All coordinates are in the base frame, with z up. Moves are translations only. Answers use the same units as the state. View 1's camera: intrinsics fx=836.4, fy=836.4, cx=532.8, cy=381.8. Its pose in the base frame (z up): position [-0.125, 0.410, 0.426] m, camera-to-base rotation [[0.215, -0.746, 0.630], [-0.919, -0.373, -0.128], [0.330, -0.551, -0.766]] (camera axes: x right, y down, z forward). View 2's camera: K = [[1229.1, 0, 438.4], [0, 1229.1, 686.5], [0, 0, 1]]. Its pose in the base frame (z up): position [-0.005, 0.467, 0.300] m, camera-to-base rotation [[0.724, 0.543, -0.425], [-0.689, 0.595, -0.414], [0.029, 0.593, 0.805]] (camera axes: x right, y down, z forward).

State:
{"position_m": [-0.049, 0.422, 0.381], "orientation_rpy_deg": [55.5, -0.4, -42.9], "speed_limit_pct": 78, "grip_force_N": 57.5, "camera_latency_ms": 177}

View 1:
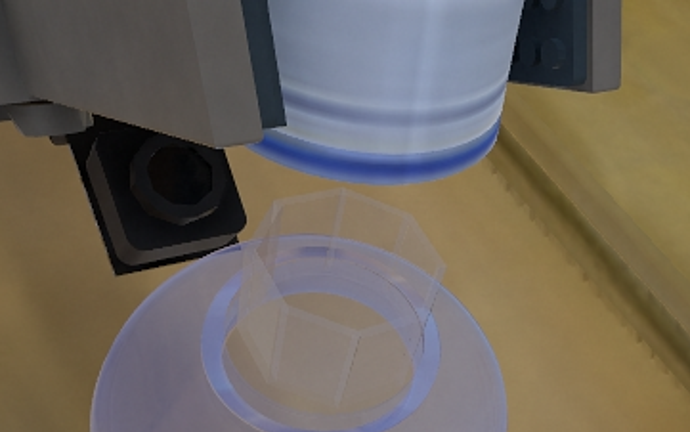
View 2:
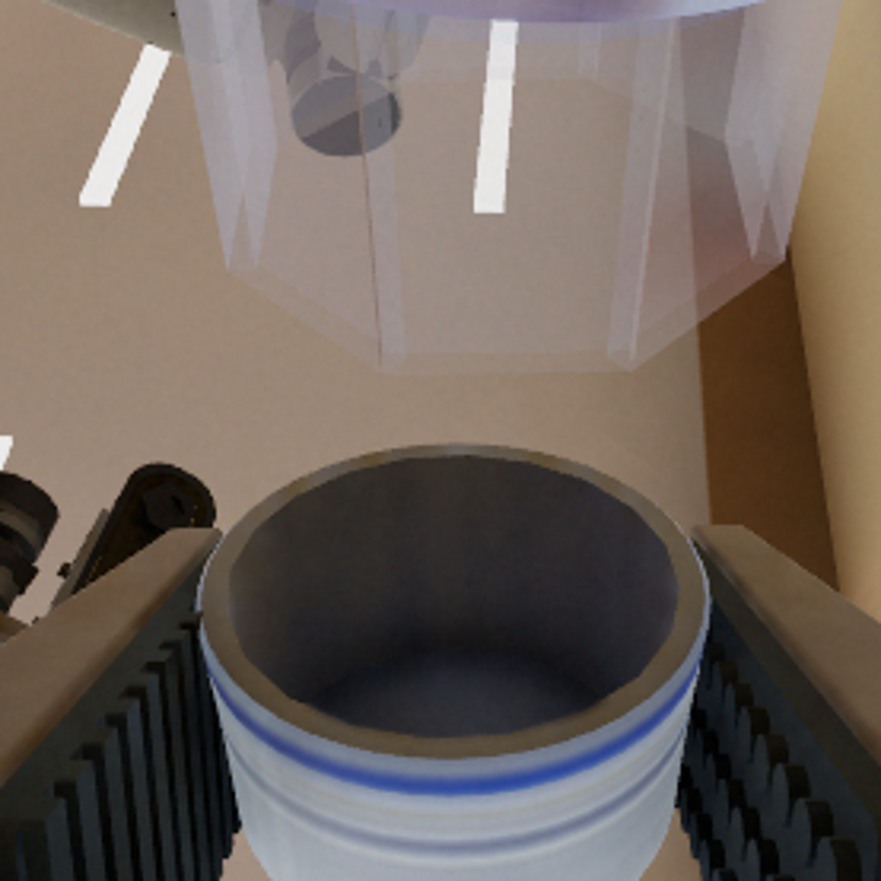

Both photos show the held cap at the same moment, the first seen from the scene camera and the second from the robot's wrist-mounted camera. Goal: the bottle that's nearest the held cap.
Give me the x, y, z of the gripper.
[-0.049, 0.422, 0.381]
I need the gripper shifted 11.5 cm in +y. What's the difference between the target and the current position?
[0.000, 0.115, 0.000]
